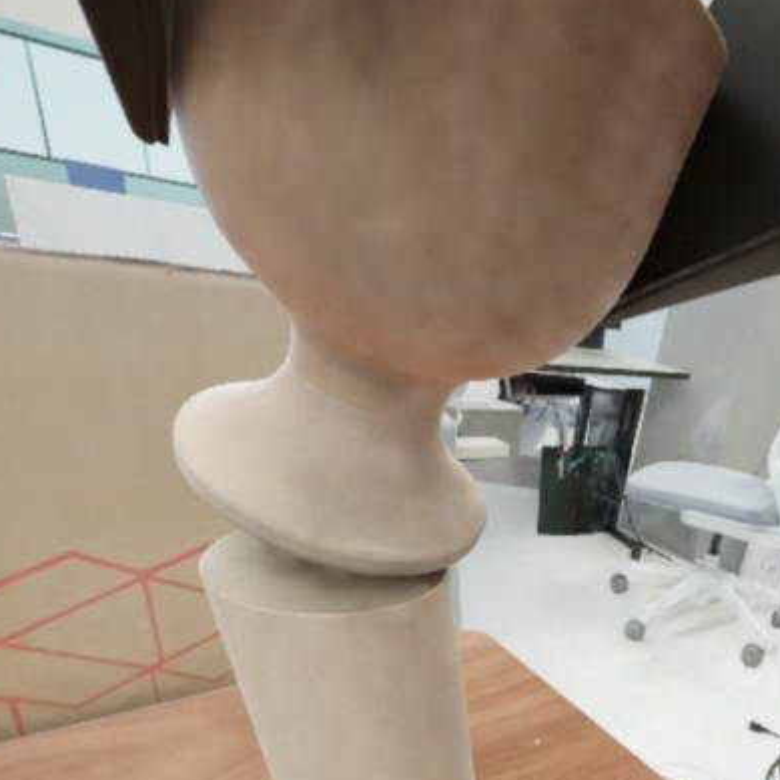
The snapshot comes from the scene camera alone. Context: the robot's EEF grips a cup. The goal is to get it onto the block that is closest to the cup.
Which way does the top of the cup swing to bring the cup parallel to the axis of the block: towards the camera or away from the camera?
away
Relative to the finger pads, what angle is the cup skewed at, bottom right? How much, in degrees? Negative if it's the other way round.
0
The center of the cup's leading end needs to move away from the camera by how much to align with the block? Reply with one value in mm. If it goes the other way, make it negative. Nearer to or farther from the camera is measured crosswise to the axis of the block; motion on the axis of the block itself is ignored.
-9
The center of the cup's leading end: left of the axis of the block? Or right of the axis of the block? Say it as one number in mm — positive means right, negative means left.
2
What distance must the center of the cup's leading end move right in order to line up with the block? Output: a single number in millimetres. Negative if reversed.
-2
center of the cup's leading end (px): [341, 484]
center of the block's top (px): [331, 557]
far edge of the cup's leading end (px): [345, 420]
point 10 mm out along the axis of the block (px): [328, 484]
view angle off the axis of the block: 67°
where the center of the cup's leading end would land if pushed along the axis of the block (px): [342, 533]
